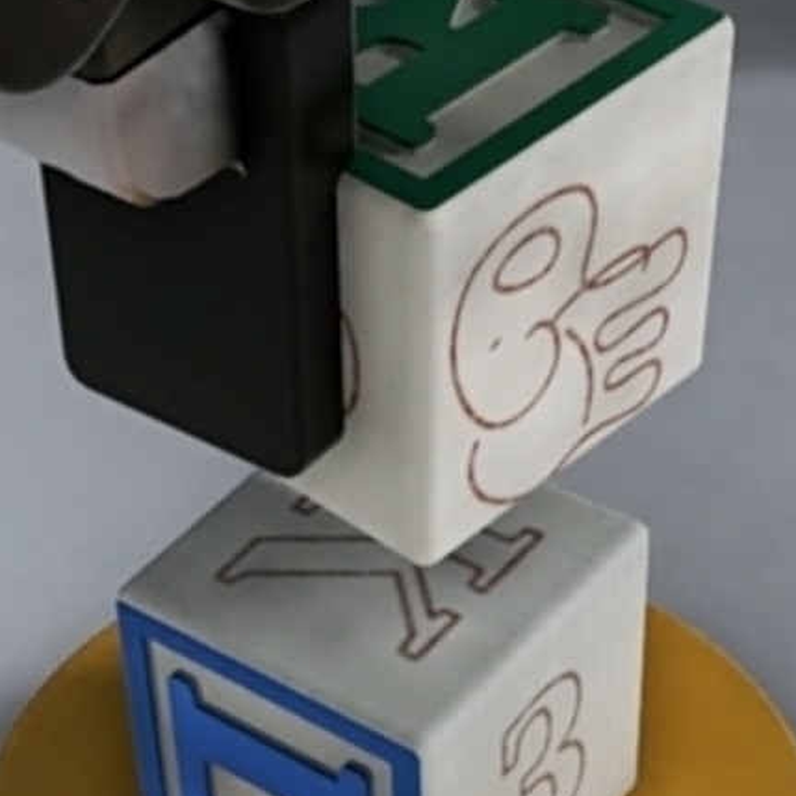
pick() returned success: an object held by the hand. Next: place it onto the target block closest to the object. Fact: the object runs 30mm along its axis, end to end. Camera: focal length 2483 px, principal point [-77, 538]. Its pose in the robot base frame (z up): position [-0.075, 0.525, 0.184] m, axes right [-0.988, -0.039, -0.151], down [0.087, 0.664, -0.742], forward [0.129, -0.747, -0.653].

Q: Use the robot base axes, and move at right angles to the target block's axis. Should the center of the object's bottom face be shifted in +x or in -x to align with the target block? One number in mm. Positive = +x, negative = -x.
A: 3.3
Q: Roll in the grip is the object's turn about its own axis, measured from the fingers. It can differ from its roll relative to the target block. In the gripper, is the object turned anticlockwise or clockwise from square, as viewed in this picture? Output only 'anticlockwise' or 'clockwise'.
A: clockwise
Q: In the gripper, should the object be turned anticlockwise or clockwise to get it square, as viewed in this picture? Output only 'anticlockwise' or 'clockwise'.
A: anticlockwise
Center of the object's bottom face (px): [412, 382]
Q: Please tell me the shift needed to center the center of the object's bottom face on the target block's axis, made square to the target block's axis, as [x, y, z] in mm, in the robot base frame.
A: [3.3, 3.1, 0.0]
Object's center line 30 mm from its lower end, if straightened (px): [402, 32]
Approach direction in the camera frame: [0.15, 0.74, 0.65]
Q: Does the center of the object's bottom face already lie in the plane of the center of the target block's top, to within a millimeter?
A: No
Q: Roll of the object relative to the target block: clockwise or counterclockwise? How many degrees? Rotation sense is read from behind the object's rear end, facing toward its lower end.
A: Clockwise, 7.0 deg
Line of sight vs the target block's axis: 47.6 deg
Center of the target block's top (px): [378, 555]
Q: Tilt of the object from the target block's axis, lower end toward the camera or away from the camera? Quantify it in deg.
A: Away, 1.1 deg
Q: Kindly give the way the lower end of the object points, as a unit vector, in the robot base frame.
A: [0.02, -0.02, -1.00]
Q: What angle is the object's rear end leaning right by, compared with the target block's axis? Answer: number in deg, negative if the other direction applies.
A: 1.2
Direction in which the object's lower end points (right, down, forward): [0.13, 0.73, 0.67]
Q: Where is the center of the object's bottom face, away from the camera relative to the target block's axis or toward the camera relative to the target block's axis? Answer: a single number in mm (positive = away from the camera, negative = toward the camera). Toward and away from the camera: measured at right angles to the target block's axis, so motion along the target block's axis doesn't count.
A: 3.3
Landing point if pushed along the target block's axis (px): [416, 526]
